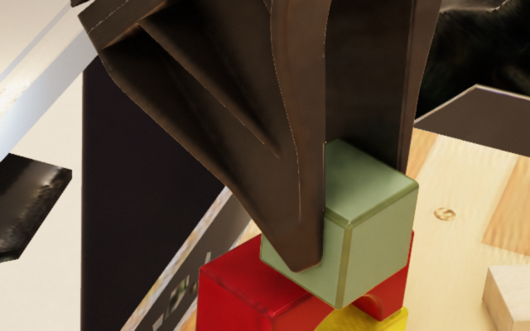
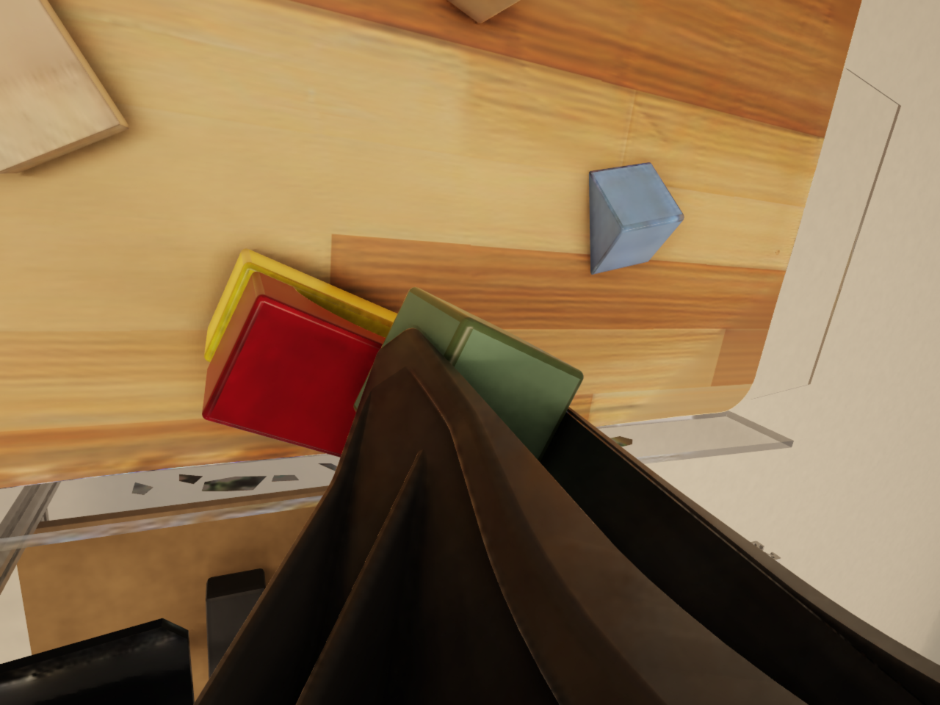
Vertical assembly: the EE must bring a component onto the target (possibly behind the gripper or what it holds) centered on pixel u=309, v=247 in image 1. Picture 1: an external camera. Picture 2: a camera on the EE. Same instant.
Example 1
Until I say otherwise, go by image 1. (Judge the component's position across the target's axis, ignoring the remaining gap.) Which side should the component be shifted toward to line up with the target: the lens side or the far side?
the far side
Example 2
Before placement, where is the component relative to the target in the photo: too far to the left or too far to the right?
It's too far to the right.
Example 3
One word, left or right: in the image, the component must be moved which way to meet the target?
left
